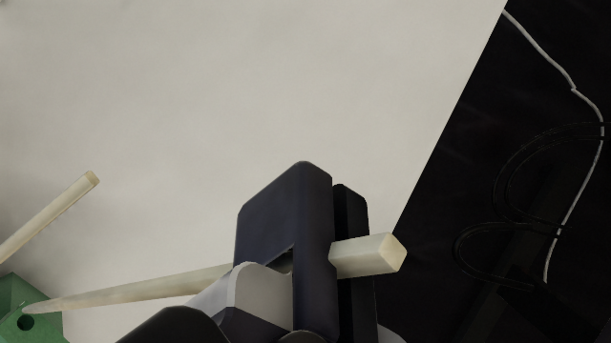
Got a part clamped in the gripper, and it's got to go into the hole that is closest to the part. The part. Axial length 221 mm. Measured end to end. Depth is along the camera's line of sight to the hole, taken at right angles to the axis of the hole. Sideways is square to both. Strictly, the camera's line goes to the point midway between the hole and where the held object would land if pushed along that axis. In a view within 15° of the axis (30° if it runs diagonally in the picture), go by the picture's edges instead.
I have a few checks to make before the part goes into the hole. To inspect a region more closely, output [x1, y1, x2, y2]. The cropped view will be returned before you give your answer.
[0, 243, 100, 343]
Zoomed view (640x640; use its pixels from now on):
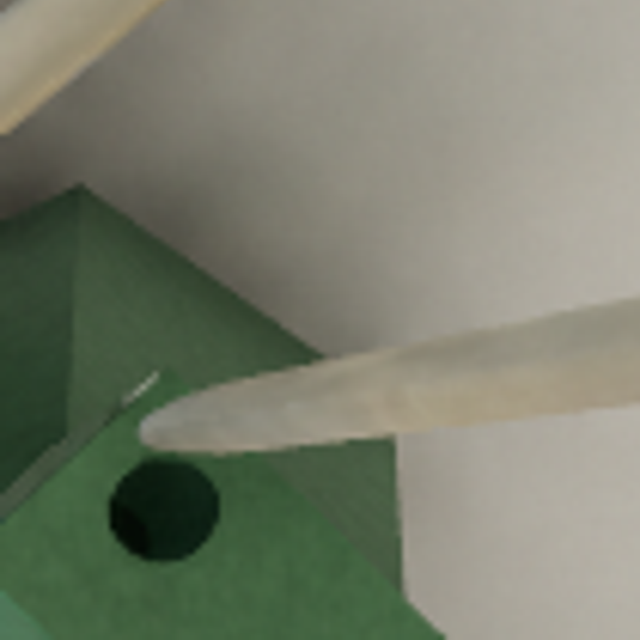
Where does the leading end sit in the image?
[154, 430]
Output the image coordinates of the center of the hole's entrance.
[164, 509]
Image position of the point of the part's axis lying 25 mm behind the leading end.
[260, 413]
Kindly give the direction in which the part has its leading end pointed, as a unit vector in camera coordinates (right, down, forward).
[-0.60, 0.21, 0.77]
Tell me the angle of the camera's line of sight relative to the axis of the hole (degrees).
15.7
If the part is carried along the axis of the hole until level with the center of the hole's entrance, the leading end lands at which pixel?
[154, 430]
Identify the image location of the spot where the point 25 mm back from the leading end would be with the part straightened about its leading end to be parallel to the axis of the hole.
[261, 364]
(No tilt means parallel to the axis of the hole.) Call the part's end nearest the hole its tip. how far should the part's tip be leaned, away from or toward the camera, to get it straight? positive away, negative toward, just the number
-3.4°
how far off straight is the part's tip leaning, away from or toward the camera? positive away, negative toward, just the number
+3.4°
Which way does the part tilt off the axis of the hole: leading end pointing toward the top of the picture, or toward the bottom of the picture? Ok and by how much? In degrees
5.9 degrees up
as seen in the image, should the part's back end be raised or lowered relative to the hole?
it should be raised.
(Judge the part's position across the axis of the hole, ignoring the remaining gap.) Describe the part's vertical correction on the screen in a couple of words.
Move it down
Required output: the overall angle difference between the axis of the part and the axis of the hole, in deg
6.8
